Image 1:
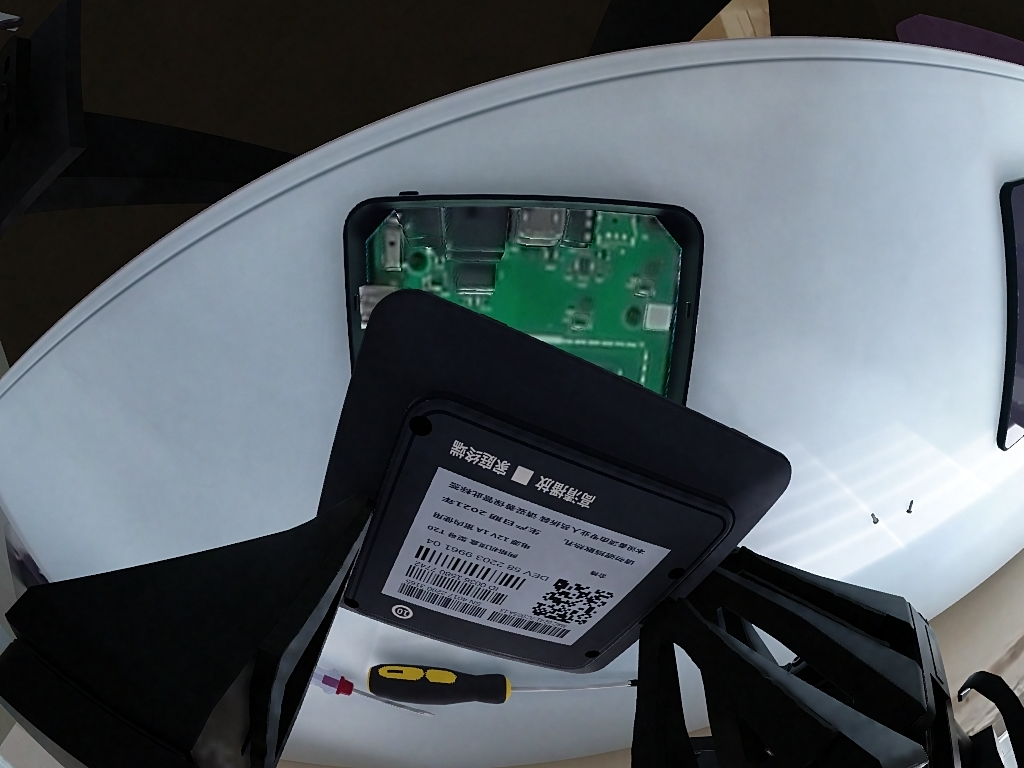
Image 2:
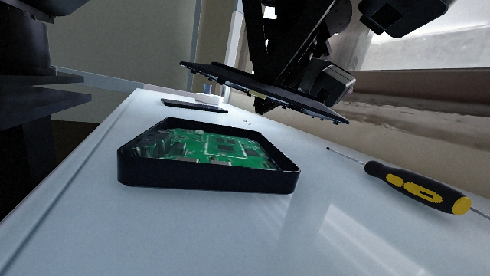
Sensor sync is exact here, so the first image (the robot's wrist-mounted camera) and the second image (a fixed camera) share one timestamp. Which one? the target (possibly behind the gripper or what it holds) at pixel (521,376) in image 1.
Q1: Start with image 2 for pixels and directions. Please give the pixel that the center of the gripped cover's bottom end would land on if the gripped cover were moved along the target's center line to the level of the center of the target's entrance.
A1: (253, 141)
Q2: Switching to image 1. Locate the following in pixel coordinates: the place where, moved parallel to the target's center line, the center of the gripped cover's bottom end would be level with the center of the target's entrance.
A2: (522, 469)
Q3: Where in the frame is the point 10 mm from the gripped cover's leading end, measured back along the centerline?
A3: (522, 571)
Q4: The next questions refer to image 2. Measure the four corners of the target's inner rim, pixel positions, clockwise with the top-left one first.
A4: (112, 154), (168, 116), (257, 131), (304, 172)
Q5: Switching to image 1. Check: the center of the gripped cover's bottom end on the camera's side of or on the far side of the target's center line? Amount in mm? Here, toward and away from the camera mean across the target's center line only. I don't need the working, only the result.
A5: far side, 33 mm
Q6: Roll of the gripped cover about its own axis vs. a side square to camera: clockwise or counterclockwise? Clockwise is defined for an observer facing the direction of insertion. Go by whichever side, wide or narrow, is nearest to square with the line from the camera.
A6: clockwise
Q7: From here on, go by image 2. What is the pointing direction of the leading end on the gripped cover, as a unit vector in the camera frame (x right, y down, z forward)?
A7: [-0.33, 0.91, 0.24]
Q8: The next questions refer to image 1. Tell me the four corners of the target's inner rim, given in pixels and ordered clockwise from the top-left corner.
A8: (345, 204), (702, 211), (662, 516), (372, 512)
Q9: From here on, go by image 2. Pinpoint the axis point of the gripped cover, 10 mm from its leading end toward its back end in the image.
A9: (267, 89)
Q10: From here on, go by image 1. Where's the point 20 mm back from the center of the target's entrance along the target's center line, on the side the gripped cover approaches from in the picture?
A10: (522, 400)
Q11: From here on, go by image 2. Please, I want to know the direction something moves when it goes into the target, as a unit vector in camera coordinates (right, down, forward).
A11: [-0.21, 0.94, 0.25]
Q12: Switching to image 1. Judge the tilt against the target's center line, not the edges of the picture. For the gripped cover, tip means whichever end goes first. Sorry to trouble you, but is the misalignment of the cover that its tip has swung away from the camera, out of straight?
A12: No
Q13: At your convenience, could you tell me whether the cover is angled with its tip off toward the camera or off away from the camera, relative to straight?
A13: Toward
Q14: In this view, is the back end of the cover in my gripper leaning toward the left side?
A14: Yes
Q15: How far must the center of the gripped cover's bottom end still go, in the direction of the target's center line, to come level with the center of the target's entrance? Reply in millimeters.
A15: 39 mm
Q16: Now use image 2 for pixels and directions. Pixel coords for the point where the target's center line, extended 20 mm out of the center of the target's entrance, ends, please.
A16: (222, 115)
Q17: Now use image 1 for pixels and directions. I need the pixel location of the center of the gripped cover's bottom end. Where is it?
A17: (523, 542)
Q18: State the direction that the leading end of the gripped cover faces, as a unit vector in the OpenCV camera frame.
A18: [0.04, -0.45, 0.89]
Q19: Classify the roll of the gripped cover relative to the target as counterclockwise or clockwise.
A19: clockwise
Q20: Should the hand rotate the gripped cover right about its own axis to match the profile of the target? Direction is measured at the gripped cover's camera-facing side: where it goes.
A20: no
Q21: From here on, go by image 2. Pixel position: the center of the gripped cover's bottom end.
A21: (263, 100)
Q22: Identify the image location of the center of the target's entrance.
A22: (218, 137)
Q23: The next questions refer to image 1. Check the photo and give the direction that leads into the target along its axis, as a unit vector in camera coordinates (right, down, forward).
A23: [0.01, -0.33, 0.94]
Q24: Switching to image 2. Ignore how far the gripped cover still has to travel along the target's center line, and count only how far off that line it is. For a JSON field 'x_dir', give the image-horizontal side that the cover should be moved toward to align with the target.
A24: left
